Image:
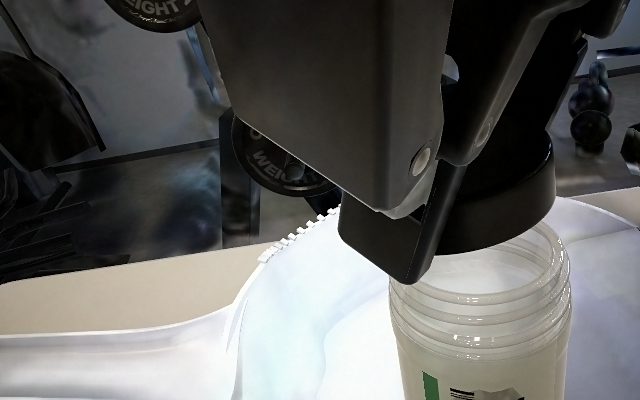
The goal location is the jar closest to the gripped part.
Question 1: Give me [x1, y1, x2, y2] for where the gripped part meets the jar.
[260, 40, 600, 380]
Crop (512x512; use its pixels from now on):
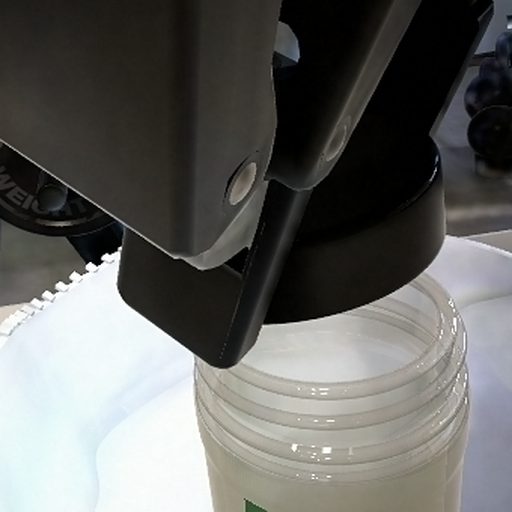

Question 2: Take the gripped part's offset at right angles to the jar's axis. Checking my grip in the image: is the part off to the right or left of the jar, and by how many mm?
Left, 5.9 mm

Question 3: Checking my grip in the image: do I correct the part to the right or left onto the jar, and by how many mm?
Right, 5.9 mm

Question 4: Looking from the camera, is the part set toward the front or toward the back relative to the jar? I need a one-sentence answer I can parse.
It is set toward the back.

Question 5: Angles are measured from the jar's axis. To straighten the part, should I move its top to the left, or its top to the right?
Top to the right

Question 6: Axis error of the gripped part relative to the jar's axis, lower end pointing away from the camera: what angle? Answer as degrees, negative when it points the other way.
-1

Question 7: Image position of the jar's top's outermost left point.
(196, 310)

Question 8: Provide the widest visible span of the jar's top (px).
263 px

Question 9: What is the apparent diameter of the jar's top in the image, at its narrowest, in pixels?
149 px

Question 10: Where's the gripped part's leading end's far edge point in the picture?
(282, 174)

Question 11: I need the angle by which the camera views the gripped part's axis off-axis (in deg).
61°

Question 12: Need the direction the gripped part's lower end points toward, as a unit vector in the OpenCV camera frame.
[0.25, 0.86, 0.45]

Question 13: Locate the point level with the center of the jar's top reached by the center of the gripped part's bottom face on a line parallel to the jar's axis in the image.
(286, 302)

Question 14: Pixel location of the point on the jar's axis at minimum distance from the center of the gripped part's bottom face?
(319, 241)
